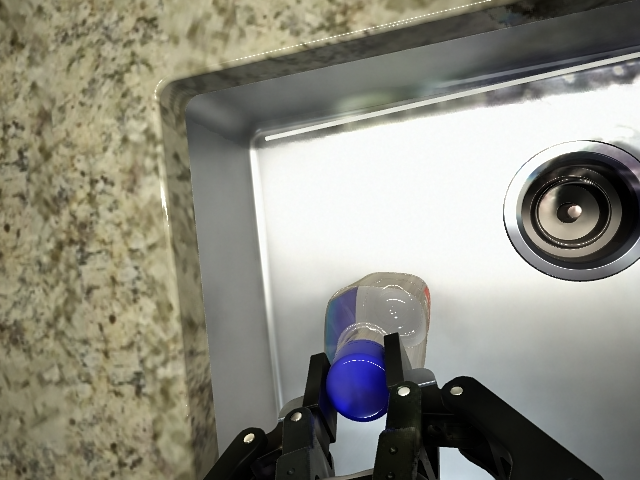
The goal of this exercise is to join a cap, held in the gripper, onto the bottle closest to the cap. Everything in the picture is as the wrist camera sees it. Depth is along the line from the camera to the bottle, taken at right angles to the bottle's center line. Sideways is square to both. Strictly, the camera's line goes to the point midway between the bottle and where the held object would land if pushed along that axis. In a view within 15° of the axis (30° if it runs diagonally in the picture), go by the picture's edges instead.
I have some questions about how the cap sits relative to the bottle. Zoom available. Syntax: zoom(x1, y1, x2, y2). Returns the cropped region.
zoom(280, 300, 410, 430)
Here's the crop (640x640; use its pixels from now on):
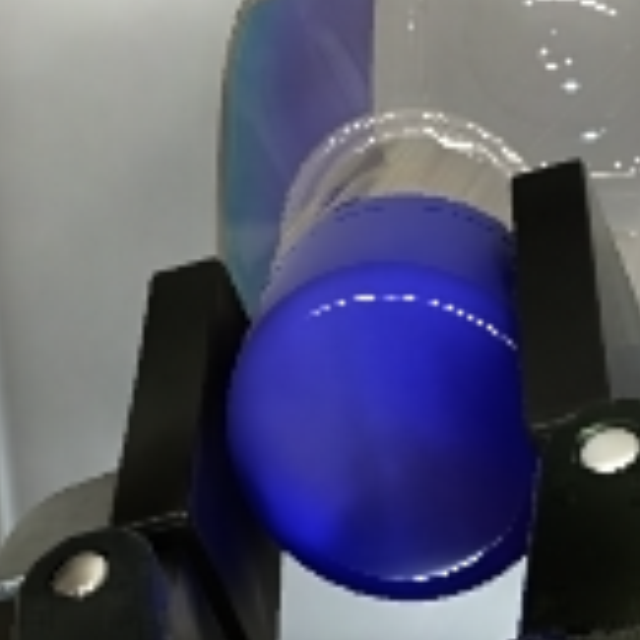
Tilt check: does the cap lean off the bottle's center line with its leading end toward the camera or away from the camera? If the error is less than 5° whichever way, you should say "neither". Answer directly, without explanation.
neither
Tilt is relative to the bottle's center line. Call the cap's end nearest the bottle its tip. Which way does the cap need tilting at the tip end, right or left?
Right
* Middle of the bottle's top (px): (387, 299)
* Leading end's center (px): (415, 350)
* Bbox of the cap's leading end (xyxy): [255, 192, 579, 507]
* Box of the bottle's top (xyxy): [268, 177, 509, 421]
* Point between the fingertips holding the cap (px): (404, 296)
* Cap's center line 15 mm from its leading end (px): (401, 412)
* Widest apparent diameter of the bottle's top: 248 px
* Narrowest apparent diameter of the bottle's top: 228 px
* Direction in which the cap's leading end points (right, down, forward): [0.18, -0.08, 0.98]
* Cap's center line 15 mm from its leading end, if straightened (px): (387, 400)
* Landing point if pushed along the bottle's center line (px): (441, 304)
